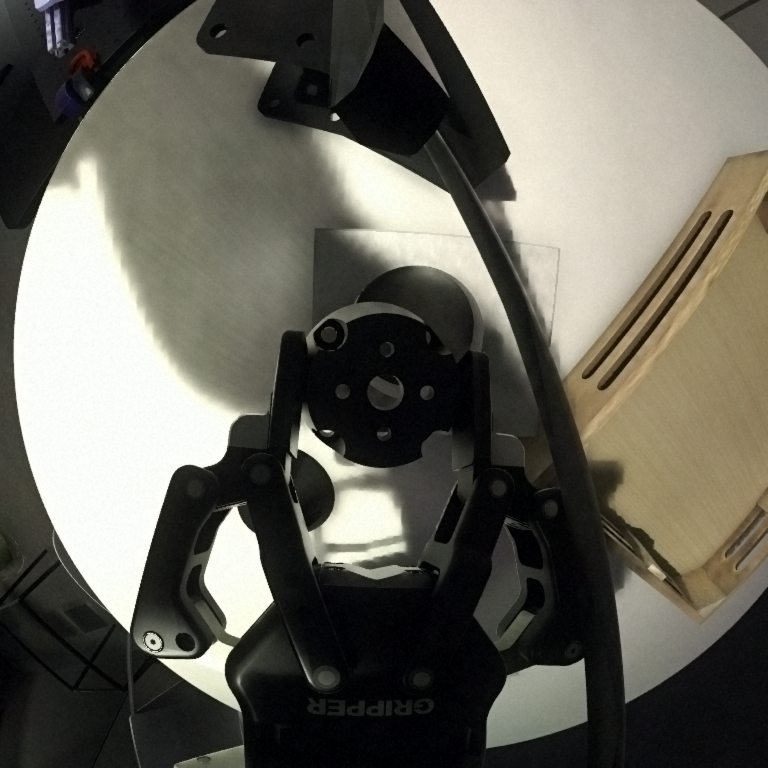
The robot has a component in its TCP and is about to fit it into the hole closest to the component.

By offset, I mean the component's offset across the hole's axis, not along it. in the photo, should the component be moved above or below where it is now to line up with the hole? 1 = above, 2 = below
1
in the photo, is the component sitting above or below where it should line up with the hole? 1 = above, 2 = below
2
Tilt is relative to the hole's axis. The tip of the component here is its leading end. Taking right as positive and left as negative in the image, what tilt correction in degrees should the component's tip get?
8°
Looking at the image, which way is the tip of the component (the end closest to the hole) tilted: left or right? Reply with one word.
left
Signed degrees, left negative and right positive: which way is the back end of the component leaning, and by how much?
+8°
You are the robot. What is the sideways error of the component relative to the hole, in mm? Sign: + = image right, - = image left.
-19 mm
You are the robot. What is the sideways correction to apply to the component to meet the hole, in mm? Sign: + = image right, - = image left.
+19 mm
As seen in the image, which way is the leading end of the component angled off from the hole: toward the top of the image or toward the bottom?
bottom
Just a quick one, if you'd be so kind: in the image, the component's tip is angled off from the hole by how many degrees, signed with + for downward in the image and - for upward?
+12°
